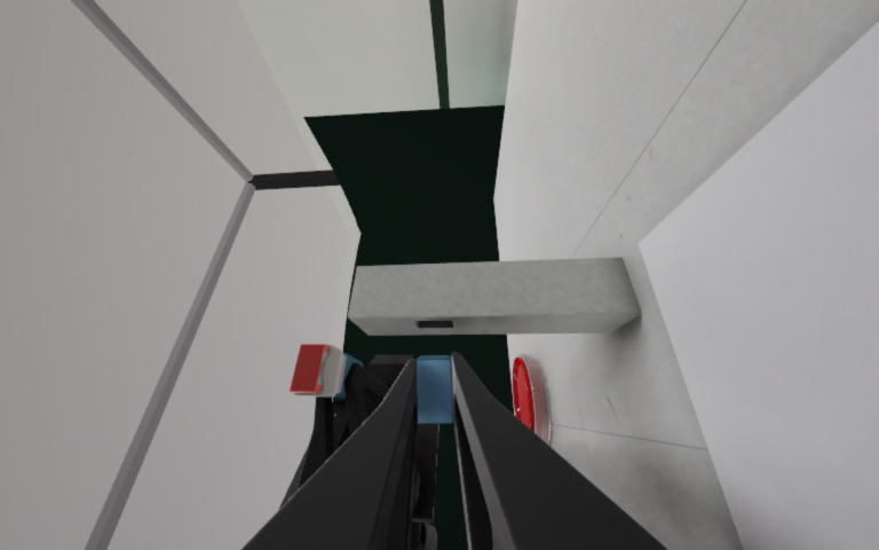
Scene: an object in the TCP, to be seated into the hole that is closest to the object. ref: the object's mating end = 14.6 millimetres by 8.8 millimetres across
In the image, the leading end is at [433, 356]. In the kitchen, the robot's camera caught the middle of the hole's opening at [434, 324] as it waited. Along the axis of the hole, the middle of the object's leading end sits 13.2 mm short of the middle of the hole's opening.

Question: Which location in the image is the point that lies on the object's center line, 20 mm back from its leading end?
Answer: [435, 410]
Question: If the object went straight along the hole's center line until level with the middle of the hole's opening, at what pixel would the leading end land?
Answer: [434, 324]
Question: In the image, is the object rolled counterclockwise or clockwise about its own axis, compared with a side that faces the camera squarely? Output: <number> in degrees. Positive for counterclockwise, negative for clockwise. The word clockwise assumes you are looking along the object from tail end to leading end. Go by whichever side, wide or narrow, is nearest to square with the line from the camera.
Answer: 6
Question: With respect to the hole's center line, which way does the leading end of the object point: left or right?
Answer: Left
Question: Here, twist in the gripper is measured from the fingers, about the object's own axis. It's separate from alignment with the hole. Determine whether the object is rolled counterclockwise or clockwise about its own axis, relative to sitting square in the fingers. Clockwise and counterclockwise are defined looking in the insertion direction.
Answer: Counterclockwise
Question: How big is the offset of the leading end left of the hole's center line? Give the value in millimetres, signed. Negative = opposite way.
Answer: -0.1
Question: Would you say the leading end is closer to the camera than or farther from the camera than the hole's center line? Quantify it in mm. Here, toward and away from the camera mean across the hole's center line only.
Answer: Closer, 0.3 mm
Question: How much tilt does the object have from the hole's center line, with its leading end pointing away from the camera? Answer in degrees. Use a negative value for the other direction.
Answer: -17
